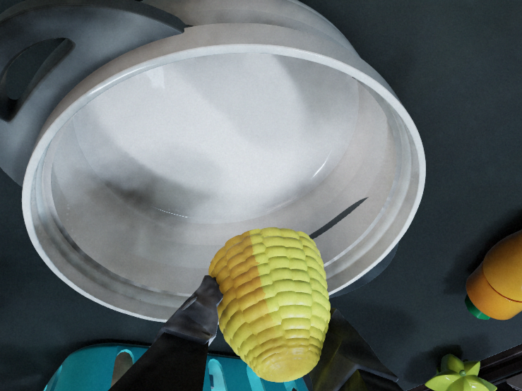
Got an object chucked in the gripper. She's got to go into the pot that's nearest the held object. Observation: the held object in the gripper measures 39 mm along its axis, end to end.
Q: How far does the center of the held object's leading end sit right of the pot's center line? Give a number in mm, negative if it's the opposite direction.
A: 6.1
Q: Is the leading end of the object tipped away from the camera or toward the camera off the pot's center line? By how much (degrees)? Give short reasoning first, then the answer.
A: If it were straight, the object would be seen about 55° from end-on
It's seen about 52° from end-on
Its rear end leans 55 - 52 = 3° toward the camera, so its leading end points away from the camera
So: away, 3°
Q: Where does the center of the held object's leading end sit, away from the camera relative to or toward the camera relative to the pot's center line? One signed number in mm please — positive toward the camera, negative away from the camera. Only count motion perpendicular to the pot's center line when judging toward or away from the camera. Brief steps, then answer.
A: Leading end at (263, 262), pot at (238, 227)
Gap along the axis ≈ 1.8 mm
Pushed straight in, it lands at (262, 257)
Its miss has a component of 34.2 px away from the camera
Scale that way ≈ 1.94 px/mm
Offset = 34.2 / 1.94 = 17.6 mm
So: -17.6
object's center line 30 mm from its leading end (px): (282, 344)
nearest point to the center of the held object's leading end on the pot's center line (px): (238, 232)
